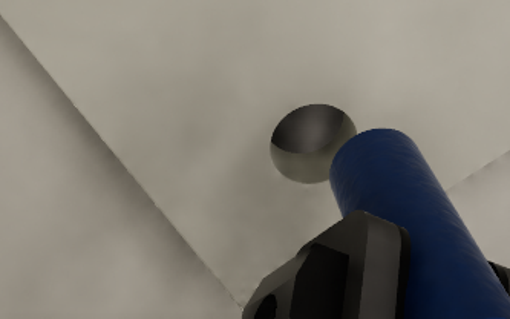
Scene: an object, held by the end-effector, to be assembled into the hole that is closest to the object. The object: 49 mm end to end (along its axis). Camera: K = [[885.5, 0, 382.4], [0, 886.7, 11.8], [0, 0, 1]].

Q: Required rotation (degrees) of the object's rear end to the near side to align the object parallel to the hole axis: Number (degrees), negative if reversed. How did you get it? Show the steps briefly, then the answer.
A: If it were straight, the object would be seen about 33° from end-on
It's seen about 33° from end-on
Its rear end leans 33 - 33 = 0°
=> 0
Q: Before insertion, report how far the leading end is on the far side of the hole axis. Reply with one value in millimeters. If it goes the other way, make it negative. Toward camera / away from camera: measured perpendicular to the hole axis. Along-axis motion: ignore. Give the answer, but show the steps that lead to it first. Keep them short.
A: Leading end at [375, 169], hole at [314, 144]
Gap along the axis ≈ 24.0 mm
Pushed straight in, it lands at [345, 107]
Its miss has a component of 21.4 px to the near side
Scale that way ≈ 4.59 px/mm
Offset = 21.4 / 4.59 = 4.7 mm
=> -4.7
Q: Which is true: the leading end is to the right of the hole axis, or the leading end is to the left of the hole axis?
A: right
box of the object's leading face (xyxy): [328, 126, 420, 210]
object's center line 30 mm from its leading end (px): [430, 279]
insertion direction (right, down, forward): [-0.25, -0.33, 0.91]
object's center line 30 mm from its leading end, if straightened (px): [428, 277]
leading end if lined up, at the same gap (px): [339, 211]
